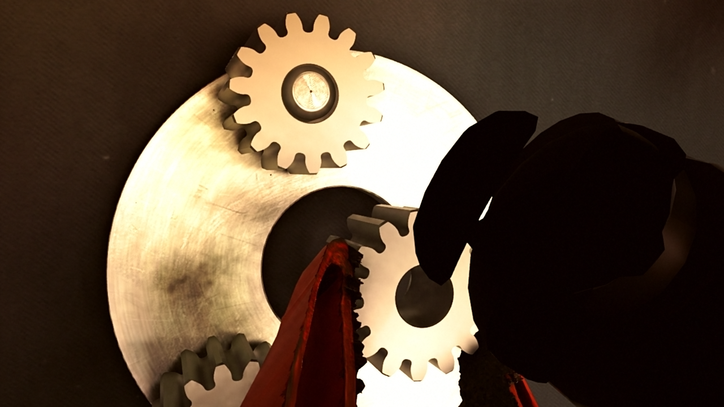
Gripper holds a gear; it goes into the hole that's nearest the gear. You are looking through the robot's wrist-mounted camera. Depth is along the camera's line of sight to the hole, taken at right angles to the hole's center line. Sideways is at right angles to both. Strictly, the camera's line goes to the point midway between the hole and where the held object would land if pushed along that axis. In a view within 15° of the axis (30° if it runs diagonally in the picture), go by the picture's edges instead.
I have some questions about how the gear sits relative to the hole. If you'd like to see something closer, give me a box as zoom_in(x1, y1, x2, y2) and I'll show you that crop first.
zoom_in(210, 47, 570, 407)
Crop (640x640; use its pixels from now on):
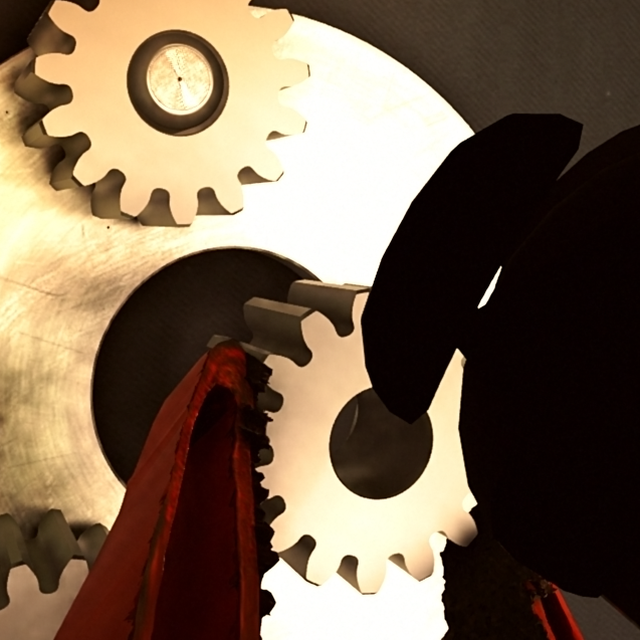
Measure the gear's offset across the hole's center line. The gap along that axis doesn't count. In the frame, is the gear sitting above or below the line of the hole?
Above
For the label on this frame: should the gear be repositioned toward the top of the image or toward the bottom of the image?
Bottom
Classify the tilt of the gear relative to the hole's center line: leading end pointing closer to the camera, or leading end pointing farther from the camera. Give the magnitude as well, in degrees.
Farther, 1°
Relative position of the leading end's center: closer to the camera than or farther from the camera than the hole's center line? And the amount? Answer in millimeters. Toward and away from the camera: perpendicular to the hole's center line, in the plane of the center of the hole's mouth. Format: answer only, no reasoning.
Farther, 5.9 mm
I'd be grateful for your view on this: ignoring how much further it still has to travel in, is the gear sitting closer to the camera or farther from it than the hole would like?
farther
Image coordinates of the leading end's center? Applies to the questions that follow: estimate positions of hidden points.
(313, 410)
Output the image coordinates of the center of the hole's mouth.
(233, 388)
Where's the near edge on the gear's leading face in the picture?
(201, 353)
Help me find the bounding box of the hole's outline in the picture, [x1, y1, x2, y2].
[95, 248, 360, 527]
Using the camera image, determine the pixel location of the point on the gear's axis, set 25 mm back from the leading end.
(381, 442)
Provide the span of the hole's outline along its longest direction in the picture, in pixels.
283 px
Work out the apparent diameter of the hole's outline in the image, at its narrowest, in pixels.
261 px
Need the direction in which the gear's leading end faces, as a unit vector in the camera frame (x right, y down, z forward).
[-0.33, -0.05, 0.94]
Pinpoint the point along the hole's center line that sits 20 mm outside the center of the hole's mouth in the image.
(271, 409)
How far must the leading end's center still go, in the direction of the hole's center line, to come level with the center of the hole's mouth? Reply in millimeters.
22.0 mm
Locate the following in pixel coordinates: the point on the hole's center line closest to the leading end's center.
(275, 411)
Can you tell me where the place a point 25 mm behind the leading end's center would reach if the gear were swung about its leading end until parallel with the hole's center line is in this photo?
(383, 444)
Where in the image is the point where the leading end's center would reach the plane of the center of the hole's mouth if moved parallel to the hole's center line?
(267, 388)
